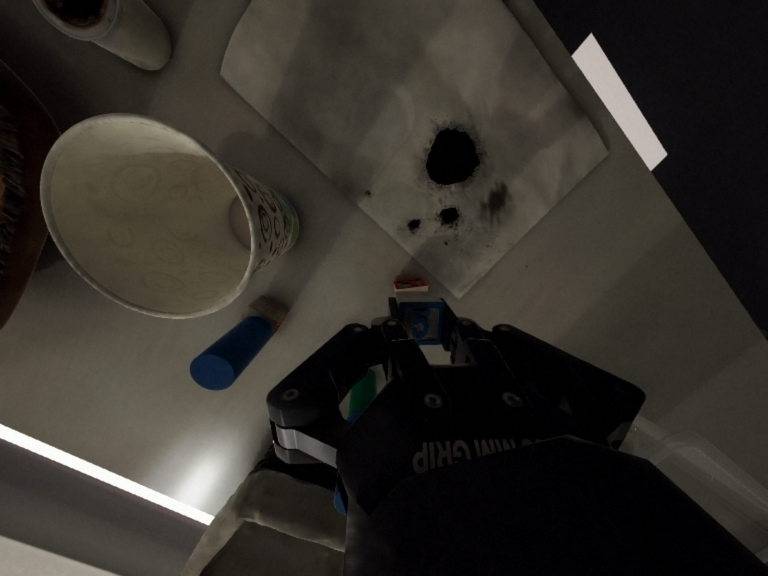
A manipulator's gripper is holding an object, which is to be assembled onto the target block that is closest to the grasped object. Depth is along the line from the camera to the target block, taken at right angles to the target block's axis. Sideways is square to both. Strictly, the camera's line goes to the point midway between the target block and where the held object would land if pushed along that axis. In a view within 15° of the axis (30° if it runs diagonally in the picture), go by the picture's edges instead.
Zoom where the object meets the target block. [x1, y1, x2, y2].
[370, 240, 470, 340]
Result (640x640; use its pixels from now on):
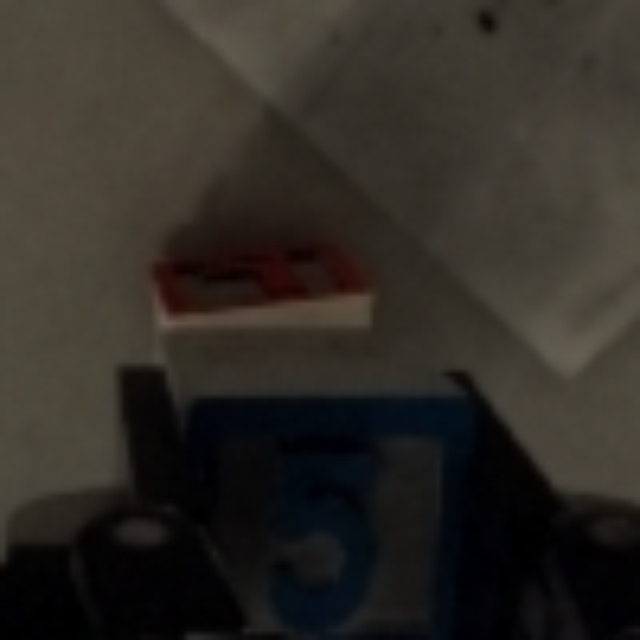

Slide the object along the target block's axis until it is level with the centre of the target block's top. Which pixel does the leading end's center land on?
(240, 366)

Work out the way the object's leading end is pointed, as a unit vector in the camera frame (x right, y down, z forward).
[-0.05, -0.20, 0.98]

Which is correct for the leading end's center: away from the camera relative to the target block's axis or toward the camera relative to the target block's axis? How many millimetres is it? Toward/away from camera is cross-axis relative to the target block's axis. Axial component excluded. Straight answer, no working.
toward, 8 mm

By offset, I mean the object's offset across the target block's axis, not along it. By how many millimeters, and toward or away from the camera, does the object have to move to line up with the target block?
8 mm away from the camera.

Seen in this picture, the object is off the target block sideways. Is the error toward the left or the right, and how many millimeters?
Toward the left, 3 mm

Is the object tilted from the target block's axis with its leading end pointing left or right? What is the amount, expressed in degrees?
left, 3.0 degrees

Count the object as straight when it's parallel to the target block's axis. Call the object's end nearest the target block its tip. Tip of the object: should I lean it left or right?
Right.

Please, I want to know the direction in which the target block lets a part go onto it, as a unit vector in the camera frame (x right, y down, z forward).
[-0.04, -0.30, 0.95]

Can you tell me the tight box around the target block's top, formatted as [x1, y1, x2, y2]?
[164, 290, 388, 515]

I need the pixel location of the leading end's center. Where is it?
(273, 448)

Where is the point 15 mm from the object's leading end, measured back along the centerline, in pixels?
(297, 487)

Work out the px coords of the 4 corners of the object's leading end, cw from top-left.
(155, 327), (399, 327), (387, 563), (150, 565)

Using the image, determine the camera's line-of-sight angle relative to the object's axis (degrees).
19.7 degrees

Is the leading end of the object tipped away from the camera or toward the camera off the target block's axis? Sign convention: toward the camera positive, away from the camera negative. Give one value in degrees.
-4.9

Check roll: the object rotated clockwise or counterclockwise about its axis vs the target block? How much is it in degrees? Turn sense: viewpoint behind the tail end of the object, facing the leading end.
clockwise, 7.7 degrees

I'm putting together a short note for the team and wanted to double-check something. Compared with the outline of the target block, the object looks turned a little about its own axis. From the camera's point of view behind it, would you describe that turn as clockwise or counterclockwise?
Clockwise

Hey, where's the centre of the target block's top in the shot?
(279, 405)

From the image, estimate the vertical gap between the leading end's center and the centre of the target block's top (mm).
30 mm

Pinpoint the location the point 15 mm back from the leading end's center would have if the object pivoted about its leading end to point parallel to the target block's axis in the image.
(295, 500)
